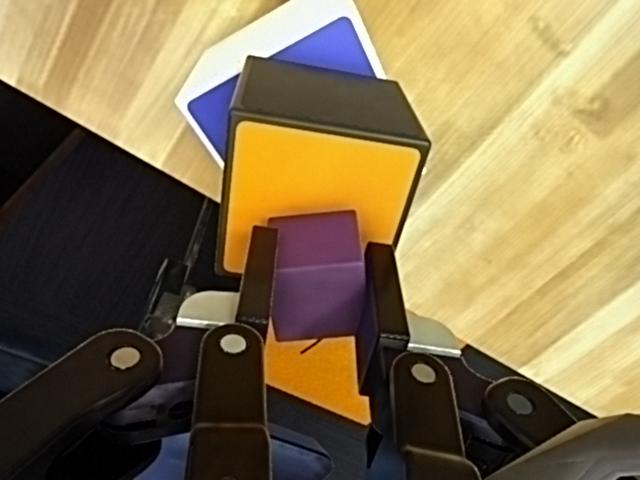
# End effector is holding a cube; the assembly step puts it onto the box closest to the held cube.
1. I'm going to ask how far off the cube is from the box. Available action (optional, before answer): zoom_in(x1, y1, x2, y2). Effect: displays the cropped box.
zoom_in(190, 80, 550, 440)
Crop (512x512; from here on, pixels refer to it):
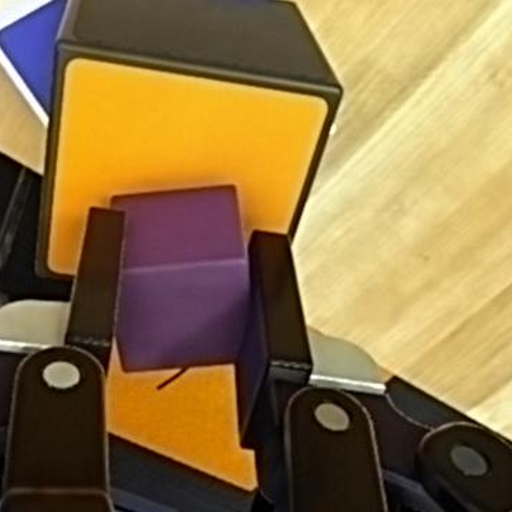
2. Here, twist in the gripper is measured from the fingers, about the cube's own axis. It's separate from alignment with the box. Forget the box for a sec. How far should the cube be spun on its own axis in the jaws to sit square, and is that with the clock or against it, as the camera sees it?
15.8 degrees with the clock
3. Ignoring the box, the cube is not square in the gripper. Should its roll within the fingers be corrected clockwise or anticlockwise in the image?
Clockwise
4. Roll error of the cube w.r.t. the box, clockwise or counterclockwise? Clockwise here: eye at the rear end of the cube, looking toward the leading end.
Counterclockwise
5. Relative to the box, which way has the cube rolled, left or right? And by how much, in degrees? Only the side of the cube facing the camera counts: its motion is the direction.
Left, 16.2°
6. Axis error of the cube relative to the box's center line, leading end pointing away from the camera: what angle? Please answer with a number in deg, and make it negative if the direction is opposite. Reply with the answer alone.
-0.1
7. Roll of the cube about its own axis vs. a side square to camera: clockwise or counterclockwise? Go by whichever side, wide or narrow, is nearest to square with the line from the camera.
Counterclockwise
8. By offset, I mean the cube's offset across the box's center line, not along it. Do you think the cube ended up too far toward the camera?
No
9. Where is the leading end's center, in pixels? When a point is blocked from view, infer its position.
x=179, y=238
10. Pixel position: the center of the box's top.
x=178, y=191
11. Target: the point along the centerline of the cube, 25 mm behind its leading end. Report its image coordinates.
x=181, y=320
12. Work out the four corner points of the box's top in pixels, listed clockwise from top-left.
x=54, y=40, x=347, y=89, x=273, y=307, x=34, y=278
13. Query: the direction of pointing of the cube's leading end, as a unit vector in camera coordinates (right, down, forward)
[-0.02, -0.57, 0.82]
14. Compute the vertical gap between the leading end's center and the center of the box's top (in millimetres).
1.5 mm
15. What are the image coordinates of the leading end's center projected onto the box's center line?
x=178, y=195
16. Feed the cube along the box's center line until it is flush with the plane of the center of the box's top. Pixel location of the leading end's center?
x=179, y=234
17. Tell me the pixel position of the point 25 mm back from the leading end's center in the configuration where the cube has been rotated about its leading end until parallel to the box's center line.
x=183, y=320
